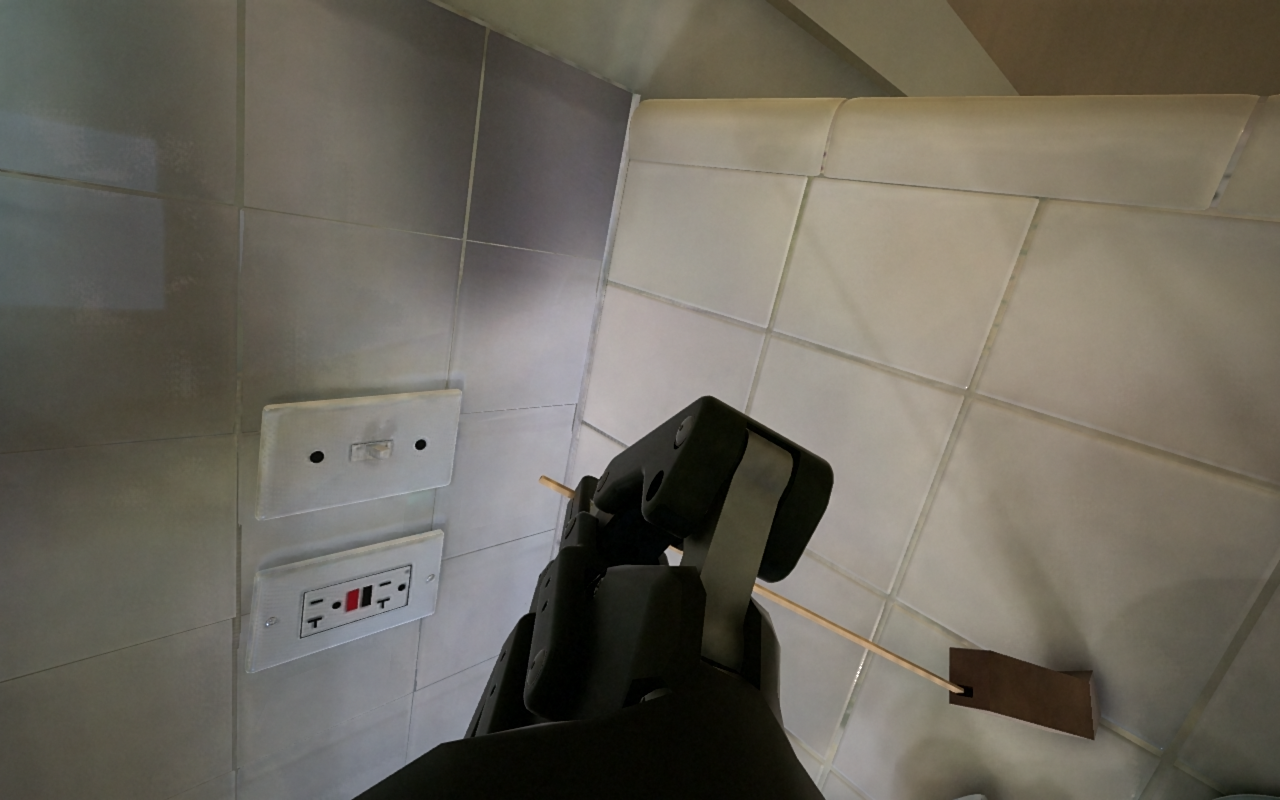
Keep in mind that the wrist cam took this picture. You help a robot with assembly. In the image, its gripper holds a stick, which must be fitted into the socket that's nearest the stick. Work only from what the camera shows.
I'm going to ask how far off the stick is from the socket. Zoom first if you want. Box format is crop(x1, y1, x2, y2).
crop(910, 640, 1010, 740)
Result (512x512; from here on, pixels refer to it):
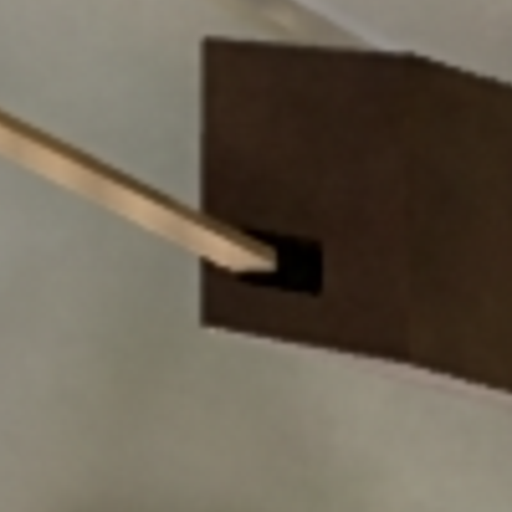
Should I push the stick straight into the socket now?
Not yet. Swing the stick's rear end 9° down in the image, pivoting on its leading end. Twist it 8° clockwise, as seen from its rear end. Then slide it straight in.
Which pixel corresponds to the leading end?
[253, 260]
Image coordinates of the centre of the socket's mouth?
[279, 261]
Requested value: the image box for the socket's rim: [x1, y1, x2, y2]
[236, 227, 322, 296]
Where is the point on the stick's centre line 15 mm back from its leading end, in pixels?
[98, 181]
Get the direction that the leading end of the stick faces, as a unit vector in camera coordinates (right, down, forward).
[0.86, 0.48, 0.18]
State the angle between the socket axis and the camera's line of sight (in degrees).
41
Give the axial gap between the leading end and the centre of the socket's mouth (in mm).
2.5
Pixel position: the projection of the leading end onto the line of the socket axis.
[253, 253]
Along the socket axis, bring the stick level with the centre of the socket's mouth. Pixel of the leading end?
[279, 268]
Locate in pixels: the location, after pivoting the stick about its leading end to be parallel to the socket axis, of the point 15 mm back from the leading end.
[98, 216]
